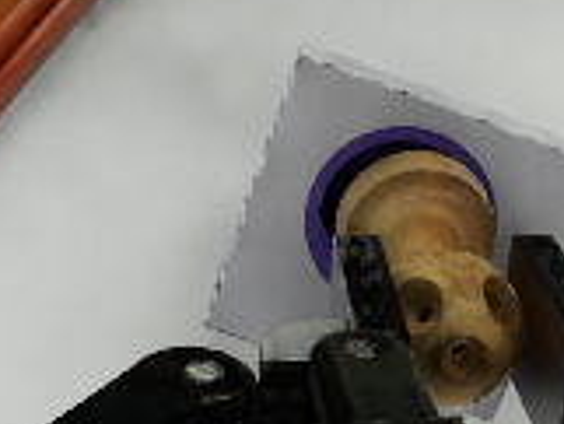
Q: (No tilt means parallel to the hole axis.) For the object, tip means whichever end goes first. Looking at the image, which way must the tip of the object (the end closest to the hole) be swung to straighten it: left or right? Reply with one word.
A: right
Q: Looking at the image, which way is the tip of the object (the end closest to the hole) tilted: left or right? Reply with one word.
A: left
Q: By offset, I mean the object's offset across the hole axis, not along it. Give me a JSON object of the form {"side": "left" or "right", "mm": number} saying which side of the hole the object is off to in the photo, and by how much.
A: {"side": "right", "mm": 2.0}
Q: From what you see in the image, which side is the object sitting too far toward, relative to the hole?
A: The right
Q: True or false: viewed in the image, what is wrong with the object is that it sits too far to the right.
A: True
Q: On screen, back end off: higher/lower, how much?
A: Lower, 9°
